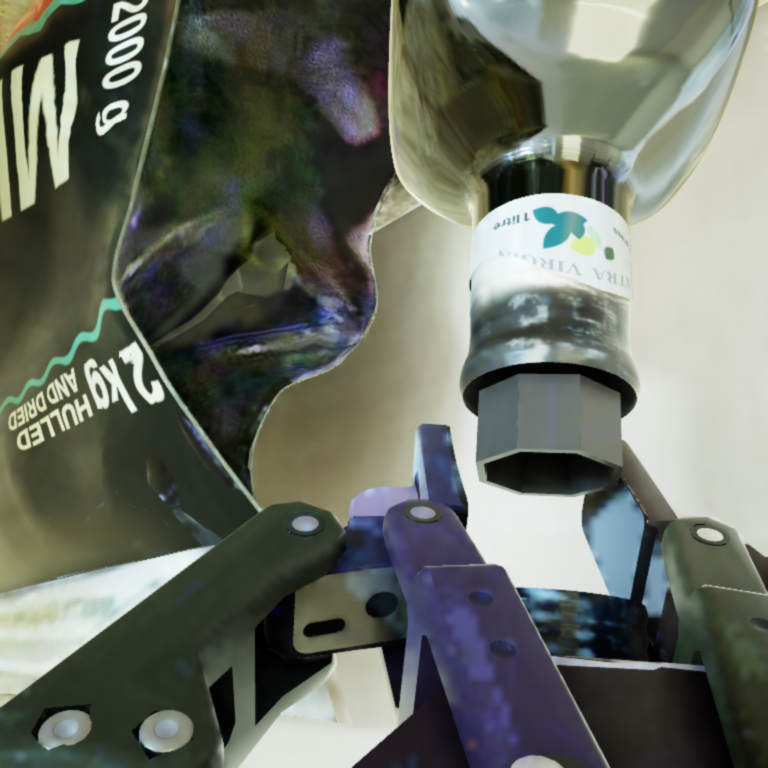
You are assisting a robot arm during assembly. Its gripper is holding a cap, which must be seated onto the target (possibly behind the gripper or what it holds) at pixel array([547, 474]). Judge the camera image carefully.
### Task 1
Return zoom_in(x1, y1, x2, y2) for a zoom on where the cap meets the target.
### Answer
zoom_in(400, 410, 700, 710)
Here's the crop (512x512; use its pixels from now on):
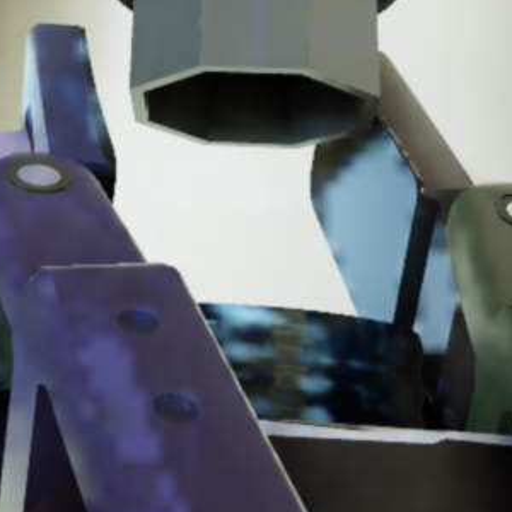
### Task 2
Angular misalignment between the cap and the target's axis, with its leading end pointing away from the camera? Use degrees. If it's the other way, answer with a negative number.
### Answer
-4
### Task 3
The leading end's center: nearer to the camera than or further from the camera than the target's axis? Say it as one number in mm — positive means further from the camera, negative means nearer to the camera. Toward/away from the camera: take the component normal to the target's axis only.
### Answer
0.9
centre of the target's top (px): (251,110)
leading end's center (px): (250,327)
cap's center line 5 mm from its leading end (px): (250,379)
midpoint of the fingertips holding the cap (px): (199,107)
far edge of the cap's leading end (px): (250,345)
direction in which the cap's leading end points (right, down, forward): [0.09, -0.93, 0.36]
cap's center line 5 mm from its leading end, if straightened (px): (250,379)
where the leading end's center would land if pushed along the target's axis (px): (252,113)
